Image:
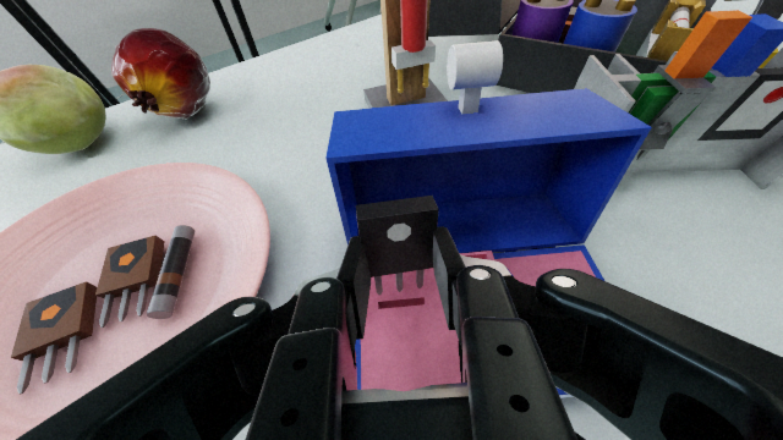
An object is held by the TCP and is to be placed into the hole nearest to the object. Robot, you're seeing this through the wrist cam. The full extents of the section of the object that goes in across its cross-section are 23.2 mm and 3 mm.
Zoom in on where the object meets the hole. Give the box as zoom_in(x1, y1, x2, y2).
zoom_in(330, 190, 470, 330)
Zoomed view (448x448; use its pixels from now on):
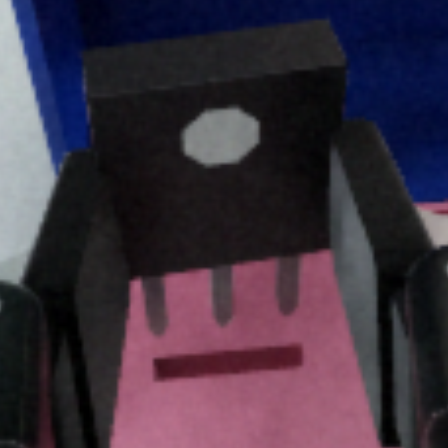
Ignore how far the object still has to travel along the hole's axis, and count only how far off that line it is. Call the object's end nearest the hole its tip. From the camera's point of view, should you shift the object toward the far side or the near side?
The near side
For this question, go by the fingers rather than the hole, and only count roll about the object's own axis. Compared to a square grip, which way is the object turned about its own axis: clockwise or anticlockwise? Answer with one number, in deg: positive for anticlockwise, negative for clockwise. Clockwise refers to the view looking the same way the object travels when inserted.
7
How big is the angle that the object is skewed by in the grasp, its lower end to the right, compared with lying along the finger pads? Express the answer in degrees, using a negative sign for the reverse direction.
-3
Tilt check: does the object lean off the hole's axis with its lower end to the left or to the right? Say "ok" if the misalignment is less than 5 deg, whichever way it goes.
ok
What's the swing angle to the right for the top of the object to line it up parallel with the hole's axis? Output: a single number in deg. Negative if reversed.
-1
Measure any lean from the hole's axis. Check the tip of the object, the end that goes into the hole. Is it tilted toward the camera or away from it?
Toward the camera
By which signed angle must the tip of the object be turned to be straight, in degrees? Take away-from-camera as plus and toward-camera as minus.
+11°
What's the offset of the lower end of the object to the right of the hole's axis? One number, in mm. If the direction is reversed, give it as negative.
-0.4
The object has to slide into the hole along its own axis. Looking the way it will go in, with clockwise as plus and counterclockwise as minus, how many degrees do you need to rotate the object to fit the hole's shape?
+5°
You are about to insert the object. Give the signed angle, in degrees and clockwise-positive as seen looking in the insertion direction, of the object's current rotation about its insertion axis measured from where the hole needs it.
-5°
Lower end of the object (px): [223, 324]
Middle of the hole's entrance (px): [228, 362]
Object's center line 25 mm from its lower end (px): [218, 219]
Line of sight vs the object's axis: 34 deg
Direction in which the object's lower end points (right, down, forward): [0.04, 0.75, 0.67]
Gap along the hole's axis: 13.0 mm
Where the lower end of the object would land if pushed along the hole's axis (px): [225, 355]
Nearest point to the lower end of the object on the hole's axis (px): [226, 331]
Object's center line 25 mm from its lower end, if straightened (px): [217, 249]
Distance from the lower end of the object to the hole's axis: 1.3 mm
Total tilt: 11 deg
